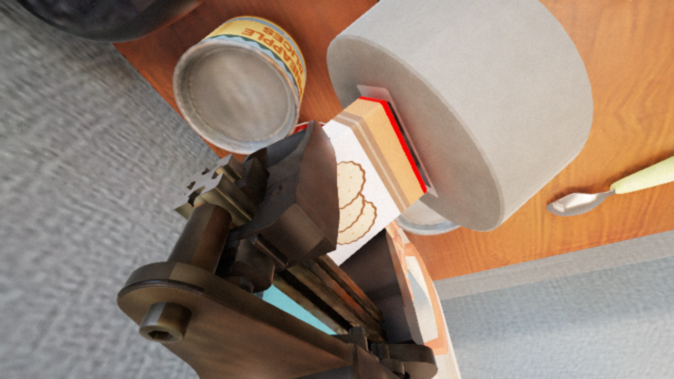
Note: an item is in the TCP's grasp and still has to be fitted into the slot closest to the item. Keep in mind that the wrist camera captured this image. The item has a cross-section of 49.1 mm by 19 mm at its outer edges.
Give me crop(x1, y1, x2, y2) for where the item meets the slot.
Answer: crop(270, 20, 470, 220)
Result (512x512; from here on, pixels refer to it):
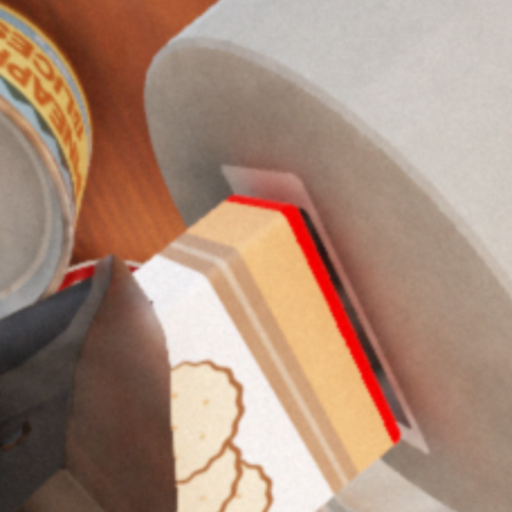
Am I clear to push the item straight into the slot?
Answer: No. Shift the item 0.06 cm down in the image and 0.58 cm away from the camera. Then slide it straight in.
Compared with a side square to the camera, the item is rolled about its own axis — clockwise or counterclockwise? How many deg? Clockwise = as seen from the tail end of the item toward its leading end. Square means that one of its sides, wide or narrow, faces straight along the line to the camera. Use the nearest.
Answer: 36° clockwise
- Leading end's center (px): (324, 319)
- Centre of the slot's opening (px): (331, 319)
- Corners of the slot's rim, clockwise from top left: (238, 190), (307, 210), (415, 435), (348, 394)
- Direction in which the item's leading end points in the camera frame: [0.77, -0.63, 0.07]
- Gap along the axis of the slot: 0.28 cm
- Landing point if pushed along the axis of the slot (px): (337, 308)
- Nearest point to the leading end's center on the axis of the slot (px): (319, 329)
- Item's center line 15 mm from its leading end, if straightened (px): (255, 379)
